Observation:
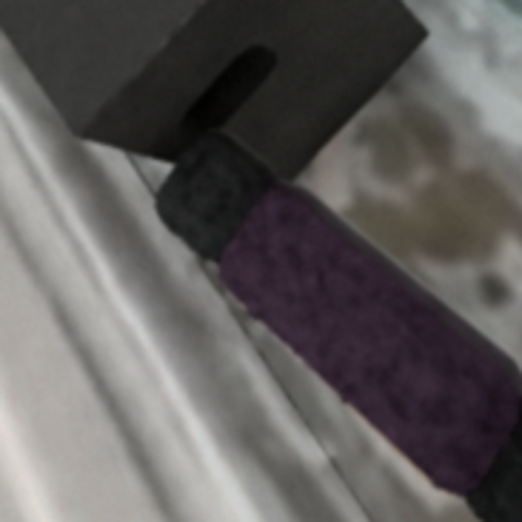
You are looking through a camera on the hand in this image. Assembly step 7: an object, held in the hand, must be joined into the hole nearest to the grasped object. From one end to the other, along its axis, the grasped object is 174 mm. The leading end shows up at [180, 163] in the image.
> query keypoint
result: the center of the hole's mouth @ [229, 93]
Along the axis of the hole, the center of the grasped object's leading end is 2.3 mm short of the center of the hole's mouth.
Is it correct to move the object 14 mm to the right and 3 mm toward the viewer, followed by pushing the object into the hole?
Not yet. Tilt the object's tail end 10° to the left and 8° toward the viewer, pivoting on its leading end. Then make that move, and push it straight in.
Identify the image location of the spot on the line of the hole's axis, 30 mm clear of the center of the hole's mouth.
[348, 230]
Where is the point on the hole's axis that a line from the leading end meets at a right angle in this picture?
[237, 102]
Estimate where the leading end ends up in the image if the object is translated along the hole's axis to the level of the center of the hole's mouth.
[173, 153]
